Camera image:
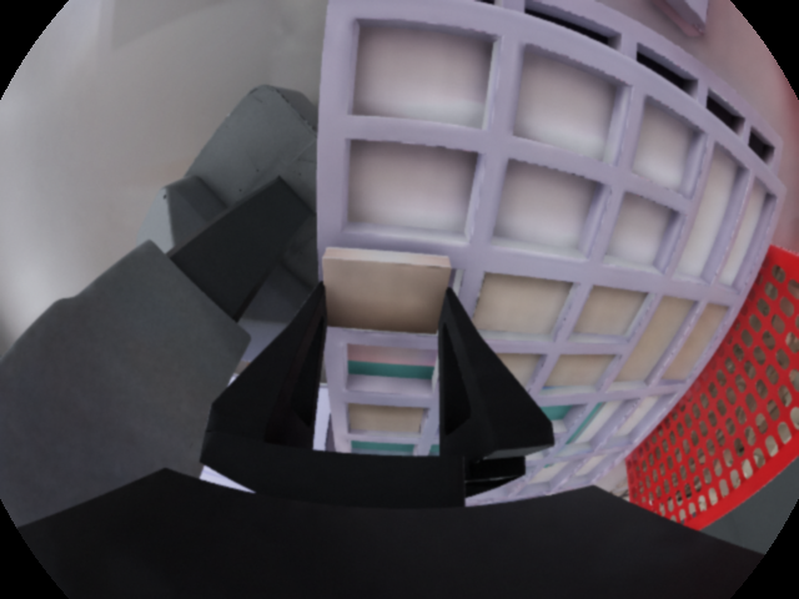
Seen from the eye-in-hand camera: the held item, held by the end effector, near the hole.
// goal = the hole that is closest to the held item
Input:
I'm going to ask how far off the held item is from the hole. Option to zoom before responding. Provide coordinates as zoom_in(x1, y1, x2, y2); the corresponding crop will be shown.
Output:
zoom_in(250, 140, 490, 380)
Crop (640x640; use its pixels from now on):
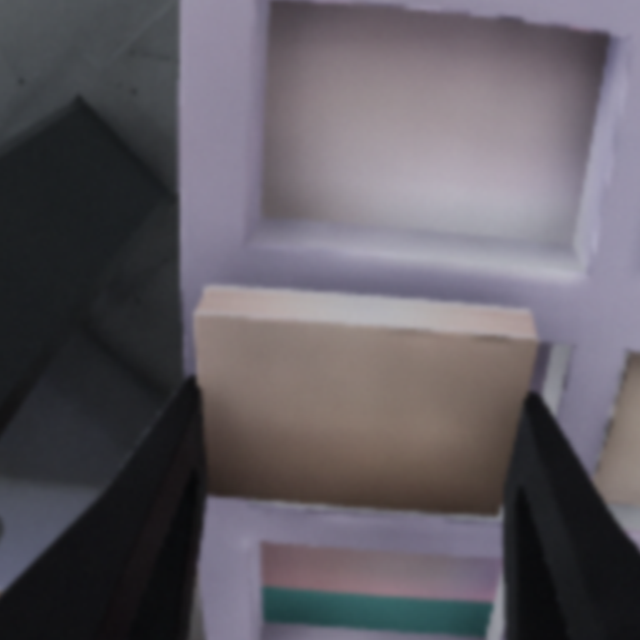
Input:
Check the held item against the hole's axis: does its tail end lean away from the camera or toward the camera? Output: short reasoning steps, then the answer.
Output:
Leading end at [361, 390]
10 mm back along its center line: [358, 425]
If it were straight, that would be at [358, 422]
The difference has a component of 3.4 px away from the camera
At about 5.14 px/mm, that's 3.4 / 5.14 = 0.7 mm
Its tail end leans asin(0.7 / 10) = 4° that way, so its leading end points toward the camera
=> away
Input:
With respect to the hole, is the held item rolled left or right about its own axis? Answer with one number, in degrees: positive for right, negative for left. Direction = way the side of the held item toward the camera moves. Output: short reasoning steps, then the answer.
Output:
Across its leading end, its midline runs from [210, 379] to [512, 401]
Matched to the hole, that would run from [210, 378] to [512, 401]
So it's rolled about 0°
=> 0
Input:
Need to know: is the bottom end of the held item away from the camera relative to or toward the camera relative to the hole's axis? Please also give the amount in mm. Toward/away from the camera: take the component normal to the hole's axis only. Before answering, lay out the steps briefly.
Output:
Leading end at [361, 390], hole at [400, 430]
Gap along the axis ≈ 3.9 mm
Pushed straight in, it lands at [362, 378]
Its miss has a component of 50.2 px toward the camera
Scale that way ≈ 4.71 px/mm
Offset = 50.2 / 4.71 = 10.7 mm
=> toward, 10.7 mm
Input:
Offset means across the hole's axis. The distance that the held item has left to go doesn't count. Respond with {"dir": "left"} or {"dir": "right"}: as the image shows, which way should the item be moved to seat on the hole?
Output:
{"dir": "right"}
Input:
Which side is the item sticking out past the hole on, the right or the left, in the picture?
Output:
left
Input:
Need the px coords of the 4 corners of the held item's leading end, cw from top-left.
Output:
[206, 283], [531, 308], [495, 481], [215, 461]
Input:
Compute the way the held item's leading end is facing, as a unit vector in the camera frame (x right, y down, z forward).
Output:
[0.00, -0.61, 0.79]
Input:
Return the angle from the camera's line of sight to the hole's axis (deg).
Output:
34 degrees
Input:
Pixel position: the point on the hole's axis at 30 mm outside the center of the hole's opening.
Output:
[399, 540]
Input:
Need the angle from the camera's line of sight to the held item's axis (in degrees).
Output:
35 degrees
